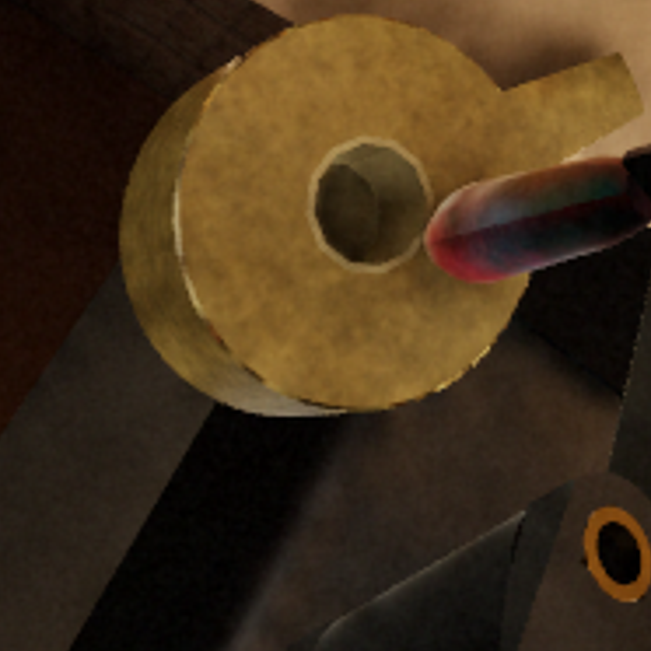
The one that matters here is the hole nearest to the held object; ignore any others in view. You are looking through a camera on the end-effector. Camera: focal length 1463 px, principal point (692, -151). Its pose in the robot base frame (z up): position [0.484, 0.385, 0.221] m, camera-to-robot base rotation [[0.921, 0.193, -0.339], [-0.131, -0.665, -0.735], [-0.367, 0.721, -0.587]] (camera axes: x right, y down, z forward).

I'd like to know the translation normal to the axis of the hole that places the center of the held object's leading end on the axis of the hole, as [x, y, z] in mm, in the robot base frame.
[-10.6, 11.2, 2.0]

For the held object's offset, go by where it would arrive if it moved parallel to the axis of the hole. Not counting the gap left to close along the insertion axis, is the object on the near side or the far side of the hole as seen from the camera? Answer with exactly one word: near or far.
far

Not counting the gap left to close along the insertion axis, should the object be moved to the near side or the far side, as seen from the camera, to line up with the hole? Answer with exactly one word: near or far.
near

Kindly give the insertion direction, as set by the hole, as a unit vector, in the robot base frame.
[-0.73, -0.69, 0.00]

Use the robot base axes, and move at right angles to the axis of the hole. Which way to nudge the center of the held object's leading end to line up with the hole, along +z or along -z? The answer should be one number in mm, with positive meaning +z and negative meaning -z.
2.0

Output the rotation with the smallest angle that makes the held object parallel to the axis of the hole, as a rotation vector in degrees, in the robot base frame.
[1, -1, 0]

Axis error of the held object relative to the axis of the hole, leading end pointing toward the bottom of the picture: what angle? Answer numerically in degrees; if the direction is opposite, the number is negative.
0
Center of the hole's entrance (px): (371, 203)
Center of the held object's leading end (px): (450, 241)
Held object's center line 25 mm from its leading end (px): (522, 221)
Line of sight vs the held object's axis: 28 degrees
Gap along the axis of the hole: 1.1 mm
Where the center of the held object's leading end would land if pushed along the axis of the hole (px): (447, 241)
